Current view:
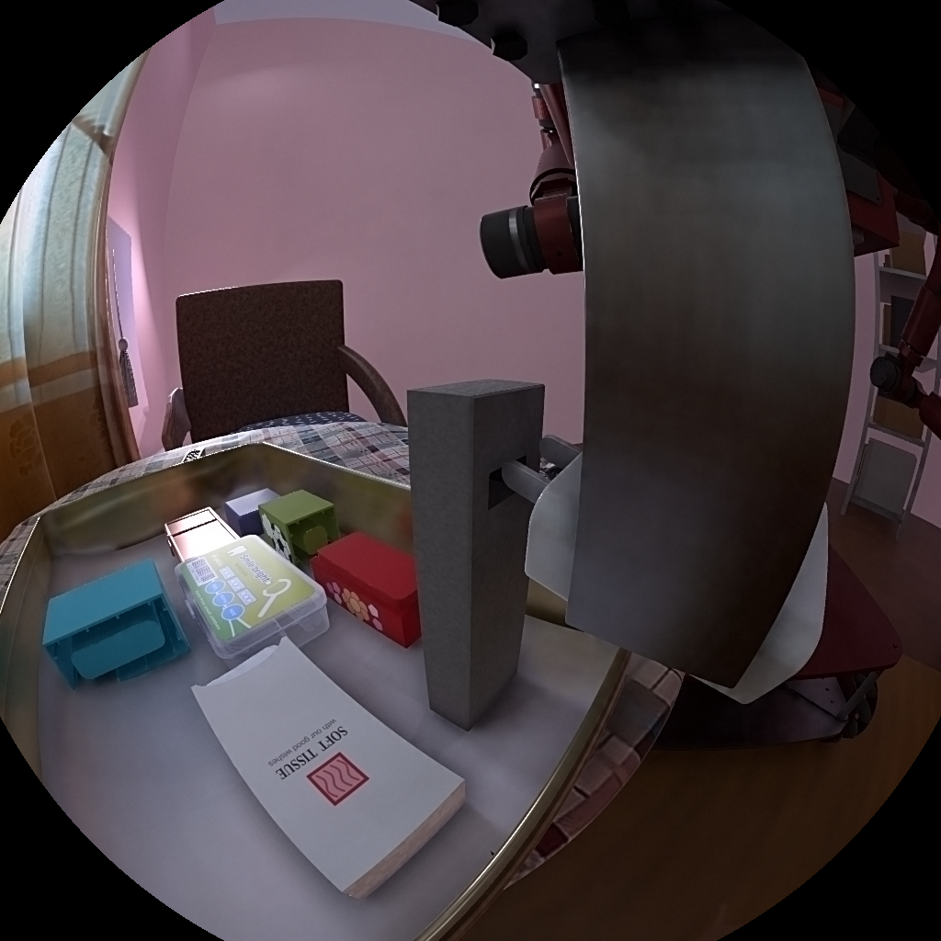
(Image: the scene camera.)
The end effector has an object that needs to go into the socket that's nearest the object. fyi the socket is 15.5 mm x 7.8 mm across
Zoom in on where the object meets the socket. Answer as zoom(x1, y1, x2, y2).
zoom(410, 380, 580, 550)
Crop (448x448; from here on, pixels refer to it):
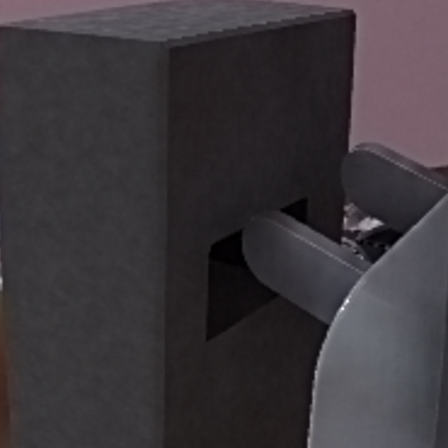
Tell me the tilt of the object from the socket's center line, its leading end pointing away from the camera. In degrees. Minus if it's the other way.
1
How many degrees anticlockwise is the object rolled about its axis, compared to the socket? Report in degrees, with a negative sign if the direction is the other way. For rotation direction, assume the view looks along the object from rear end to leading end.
16
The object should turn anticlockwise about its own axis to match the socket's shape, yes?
no
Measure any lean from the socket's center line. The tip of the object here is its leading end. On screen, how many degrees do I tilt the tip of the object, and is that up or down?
12°, down
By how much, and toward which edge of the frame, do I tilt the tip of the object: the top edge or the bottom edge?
12° toward the bottom edge
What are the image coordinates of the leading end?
(296,198)
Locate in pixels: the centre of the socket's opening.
(260,264)
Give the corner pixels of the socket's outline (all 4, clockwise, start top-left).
(208,245), (307,195), (302,280), (205,343)
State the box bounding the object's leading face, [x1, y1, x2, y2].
[238, 132, 348, 268]
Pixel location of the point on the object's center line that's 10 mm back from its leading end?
(403,250)
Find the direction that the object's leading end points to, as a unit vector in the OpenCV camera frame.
[-0.73, -0.41, 0.55]
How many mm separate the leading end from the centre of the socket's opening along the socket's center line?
2 mm
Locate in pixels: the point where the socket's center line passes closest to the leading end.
(282,270)
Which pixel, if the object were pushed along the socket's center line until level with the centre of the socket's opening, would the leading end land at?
(273,193)
